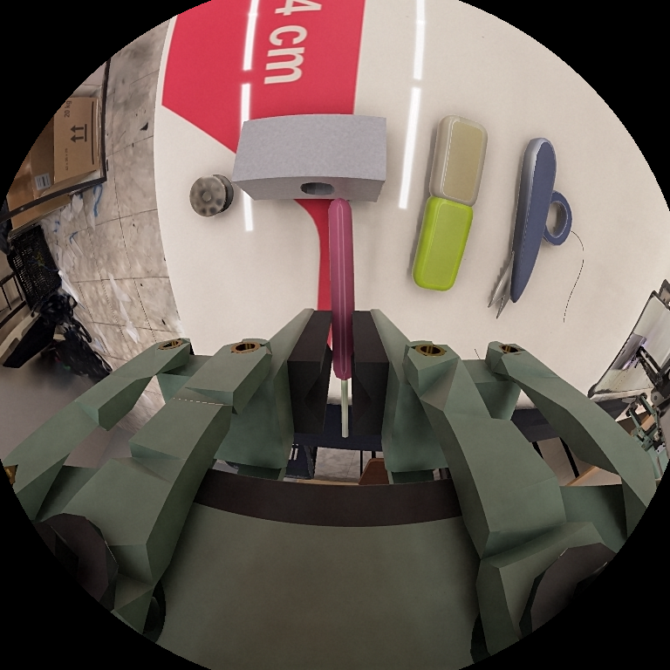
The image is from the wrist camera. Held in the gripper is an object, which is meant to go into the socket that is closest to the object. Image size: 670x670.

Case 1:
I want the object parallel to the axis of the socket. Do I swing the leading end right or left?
right
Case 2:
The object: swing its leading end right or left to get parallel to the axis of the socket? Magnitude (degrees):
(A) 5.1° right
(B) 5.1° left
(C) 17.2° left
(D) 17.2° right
A
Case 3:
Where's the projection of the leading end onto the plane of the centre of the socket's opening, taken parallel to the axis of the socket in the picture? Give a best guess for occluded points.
x=340, y=187
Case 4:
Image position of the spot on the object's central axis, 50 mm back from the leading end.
x=343, y=313
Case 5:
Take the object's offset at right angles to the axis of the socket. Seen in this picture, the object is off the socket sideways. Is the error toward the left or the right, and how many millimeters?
Toward the right, 10.0 mm
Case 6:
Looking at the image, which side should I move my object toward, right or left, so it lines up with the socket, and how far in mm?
Left, 10.0 mm
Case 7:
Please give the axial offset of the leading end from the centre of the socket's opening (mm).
5.7 mm
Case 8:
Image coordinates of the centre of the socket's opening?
x=317, y=189
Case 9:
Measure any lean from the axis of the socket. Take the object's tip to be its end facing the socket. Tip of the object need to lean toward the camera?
Yes
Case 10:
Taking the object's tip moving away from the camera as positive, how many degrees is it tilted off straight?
1.7°
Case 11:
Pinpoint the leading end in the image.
x=339, y=198
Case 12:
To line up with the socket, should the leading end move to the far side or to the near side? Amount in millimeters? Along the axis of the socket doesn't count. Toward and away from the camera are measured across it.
far side, 4.3 mm
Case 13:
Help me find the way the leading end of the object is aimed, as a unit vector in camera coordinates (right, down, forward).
[-0.03, -0.98, -0.17]
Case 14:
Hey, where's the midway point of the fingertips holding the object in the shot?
x=341, y=336
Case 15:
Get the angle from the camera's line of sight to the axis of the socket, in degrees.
67.9°
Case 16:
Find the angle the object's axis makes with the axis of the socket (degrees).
5.4°
